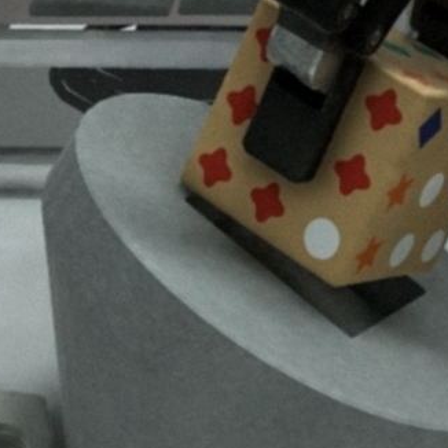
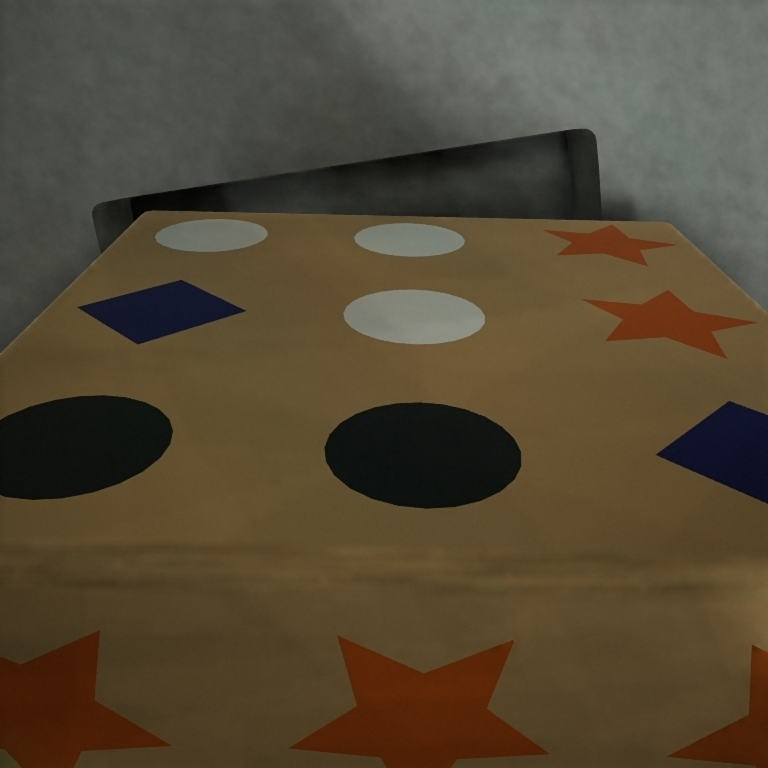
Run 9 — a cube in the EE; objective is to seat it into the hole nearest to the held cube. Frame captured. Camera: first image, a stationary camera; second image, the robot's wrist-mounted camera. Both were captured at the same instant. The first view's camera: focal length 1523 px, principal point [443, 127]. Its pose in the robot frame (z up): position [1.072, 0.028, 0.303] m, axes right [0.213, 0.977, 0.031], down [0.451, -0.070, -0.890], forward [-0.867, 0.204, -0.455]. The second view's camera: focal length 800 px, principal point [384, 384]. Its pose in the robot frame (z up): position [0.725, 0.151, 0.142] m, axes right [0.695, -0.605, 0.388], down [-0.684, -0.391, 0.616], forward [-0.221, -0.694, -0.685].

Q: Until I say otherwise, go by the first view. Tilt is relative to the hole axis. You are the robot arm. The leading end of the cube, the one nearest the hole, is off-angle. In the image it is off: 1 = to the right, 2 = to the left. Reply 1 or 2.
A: 1
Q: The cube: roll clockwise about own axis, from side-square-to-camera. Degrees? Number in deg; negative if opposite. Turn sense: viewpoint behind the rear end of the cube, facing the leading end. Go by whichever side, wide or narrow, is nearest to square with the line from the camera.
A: 27
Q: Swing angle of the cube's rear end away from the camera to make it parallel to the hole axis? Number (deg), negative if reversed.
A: -4
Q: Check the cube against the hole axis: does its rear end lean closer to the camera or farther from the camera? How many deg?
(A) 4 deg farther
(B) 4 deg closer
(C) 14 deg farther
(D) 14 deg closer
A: A
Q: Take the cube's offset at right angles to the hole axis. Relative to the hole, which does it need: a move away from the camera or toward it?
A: away
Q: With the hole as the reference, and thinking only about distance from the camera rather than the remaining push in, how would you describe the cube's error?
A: Closer to the camera than the target
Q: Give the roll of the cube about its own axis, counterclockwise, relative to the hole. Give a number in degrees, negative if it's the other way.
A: -10
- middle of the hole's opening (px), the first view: [311, 247]
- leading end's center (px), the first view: [308, 228]
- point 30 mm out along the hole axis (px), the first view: [367, 165]
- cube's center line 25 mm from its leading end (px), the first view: [345, 151]
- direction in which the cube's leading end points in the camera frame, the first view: [-0.43, 0.88, 0.21]
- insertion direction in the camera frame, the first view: [-0.55, 0.79, 0.28]
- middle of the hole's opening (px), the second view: [377, 404]
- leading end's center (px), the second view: [399, 440]
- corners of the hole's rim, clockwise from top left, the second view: [87, 203], [596, 125], [624, 576], [198, 632]
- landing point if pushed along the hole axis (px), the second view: [398, 425]
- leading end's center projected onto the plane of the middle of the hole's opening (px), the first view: [299, 242]
